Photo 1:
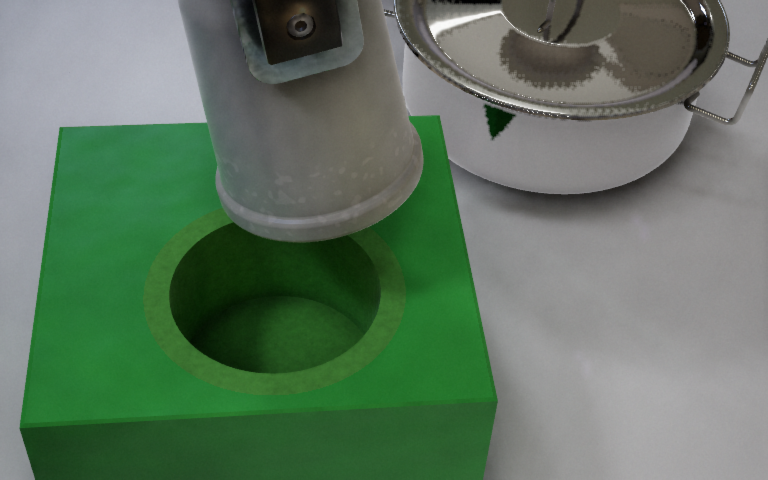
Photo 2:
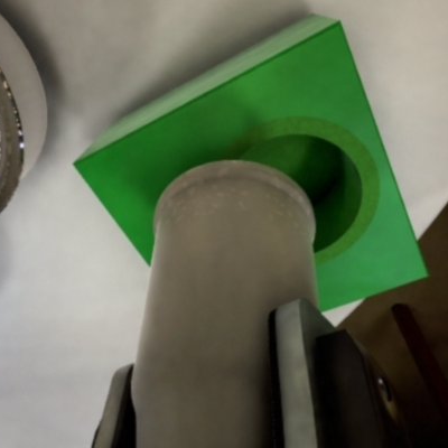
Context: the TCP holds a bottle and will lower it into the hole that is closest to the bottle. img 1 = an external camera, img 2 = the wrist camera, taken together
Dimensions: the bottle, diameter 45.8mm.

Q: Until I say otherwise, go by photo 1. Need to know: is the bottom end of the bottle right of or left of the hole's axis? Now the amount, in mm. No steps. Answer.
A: Right, 10.5 mm

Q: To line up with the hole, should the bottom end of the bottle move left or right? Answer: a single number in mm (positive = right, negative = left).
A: -10.5

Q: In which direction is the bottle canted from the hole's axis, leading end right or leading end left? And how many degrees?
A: Right, 11°

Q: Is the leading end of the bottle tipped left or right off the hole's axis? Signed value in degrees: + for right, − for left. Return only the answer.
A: 11

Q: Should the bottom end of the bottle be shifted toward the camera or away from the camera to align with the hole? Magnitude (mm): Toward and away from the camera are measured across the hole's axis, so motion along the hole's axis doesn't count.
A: Toward, 16.3 mm

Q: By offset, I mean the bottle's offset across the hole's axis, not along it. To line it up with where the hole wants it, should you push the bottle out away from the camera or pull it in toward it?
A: Pull in

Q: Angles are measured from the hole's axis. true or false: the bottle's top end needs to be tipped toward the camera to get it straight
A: true

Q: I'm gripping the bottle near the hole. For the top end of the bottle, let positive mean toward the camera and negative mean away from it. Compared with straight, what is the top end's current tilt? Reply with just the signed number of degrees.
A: -6
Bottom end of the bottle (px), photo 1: (321,176)
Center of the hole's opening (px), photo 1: (275,289)
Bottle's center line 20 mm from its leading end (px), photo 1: (304,102)
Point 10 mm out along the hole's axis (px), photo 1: (274,258)
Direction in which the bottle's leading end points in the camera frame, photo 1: [0.15, 0.75, 0.64]
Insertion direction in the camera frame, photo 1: [-0.04, 0.69, 0.72]
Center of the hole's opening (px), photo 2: (290,201)
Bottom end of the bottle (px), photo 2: (233,223)
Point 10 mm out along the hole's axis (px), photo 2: (294,216)
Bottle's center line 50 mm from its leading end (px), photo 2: (228,399)
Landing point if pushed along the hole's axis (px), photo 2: (233,193)
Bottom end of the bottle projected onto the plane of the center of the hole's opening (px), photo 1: (321,236)

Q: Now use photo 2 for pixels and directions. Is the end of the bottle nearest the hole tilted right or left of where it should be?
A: right
